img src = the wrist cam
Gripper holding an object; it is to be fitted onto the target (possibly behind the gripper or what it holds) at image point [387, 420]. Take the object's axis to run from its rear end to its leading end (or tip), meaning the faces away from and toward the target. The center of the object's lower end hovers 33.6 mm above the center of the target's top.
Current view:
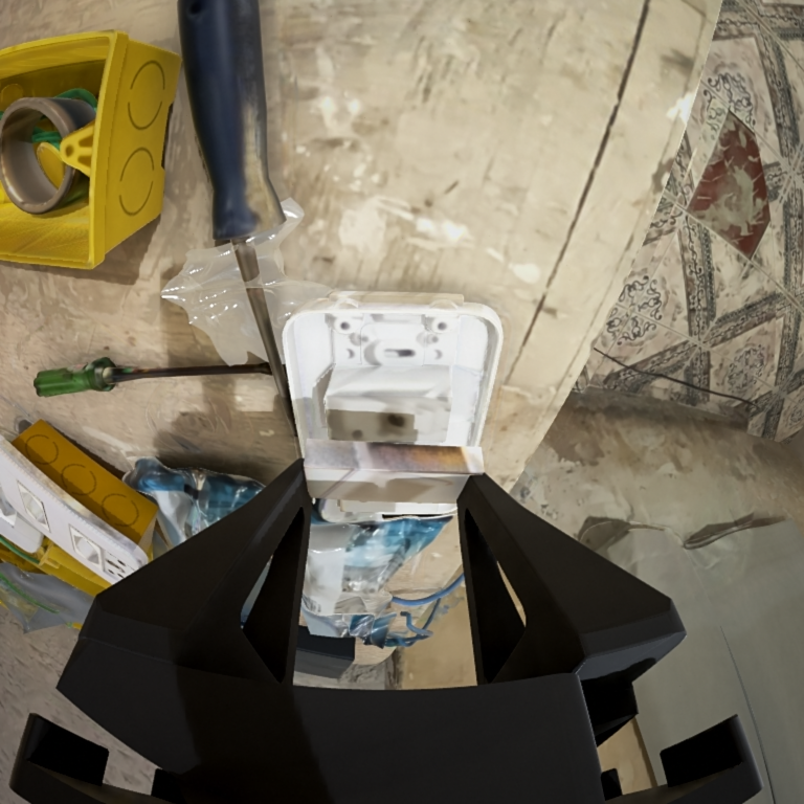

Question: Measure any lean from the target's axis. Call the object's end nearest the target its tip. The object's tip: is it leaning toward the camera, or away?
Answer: toward
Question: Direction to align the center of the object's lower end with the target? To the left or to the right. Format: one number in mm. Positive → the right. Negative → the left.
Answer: -0.6
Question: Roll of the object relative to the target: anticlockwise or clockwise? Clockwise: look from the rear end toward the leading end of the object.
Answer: clockwise
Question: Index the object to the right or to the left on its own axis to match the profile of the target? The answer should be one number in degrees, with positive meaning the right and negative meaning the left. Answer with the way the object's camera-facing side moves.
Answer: -6
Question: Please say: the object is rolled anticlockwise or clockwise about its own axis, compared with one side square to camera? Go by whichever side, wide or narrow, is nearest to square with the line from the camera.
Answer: clockwise
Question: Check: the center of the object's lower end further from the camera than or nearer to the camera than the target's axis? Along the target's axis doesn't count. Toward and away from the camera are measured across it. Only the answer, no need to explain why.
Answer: nearer
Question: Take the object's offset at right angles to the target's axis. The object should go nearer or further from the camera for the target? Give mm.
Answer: Further, 12.1 mm.
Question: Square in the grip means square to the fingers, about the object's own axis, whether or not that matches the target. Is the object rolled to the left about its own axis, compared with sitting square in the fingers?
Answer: no
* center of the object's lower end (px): [388, 466]
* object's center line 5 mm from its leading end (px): [389, 482]
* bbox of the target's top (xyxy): [322, 394, 453, 443]
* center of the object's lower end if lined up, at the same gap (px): [386, 492]
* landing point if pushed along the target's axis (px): [389, 394]
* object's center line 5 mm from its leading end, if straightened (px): [388, 480]
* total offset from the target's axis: 12.1 mm
